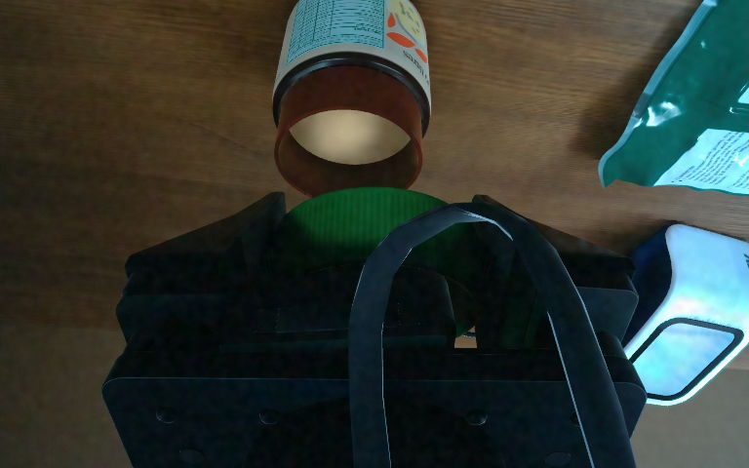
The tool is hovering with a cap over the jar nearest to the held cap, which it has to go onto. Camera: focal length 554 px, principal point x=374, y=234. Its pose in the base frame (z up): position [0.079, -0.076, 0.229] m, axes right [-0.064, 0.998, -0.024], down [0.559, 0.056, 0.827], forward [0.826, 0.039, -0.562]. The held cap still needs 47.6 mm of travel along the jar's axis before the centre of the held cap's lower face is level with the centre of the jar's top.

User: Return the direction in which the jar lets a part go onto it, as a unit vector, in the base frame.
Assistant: [0.00, 0.00, -1.00]

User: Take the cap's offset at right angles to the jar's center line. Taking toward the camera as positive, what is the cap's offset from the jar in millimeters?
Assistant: 11 mm

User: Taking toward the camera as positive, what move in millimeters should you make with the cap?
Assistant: -11 mm

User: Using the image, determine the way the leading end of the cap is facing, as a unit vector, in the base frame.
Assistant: [-0.02, -0.01, -1.00]

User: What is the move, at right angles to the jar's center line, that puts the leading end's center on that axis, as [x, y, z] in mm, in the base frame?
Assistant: [11.0, -11.4, 0.0]
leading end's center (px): x=376, y=248
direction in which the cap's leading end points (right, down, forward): [0.02, -0.84, 0.55]
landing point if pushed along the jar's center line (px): x=378, y=144
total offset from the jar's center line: 0.016 m
